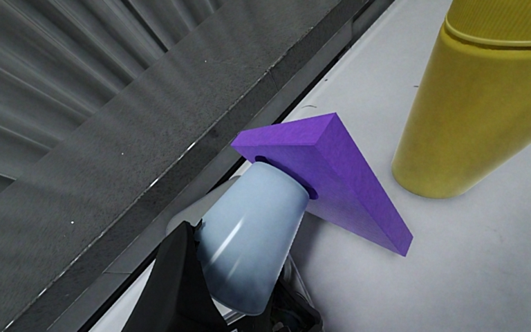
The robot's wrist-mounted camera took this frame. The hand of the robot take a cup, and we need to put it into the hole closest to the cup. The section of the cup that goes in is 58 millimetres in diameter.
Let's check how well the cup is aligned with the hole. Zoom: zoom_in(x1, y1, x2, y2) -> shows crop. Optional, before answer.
zoom_in(210, 110, 390, 290)
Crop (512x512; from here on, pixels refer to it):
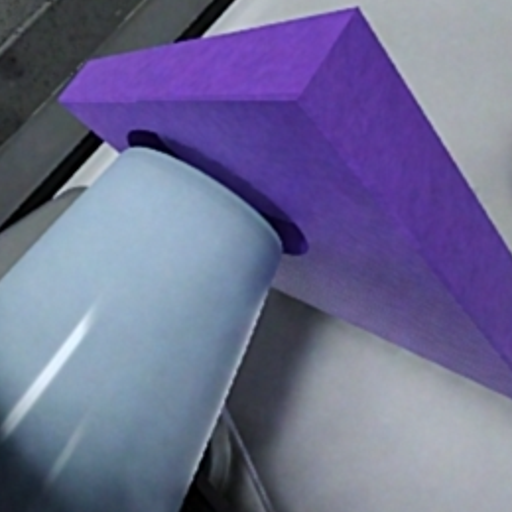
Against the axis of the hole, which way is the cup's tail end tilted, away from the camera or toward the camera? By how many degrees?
Toward, 1°
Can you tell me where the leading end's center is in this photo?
[202, 200]
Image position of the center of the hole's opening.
[212, 195]
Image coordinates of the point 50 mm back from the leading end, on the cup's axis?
[104, 348]
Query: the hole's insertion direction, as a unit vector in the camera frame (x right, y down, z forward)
[0.56, -0.79, 0.23]
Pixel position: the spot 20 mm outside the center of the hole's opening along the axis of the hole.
[173, 253]
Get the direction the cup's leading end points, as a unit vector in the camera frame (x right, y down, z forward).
[0.56, -0.79, 0.25]
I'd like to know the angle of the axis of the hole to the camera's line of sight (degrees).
76°
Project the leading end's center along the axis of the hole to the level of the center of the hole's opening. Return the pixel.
[204, 196]
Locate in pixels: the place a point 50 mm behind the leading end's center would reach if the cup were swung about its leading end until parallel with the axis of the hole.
[104, 347]
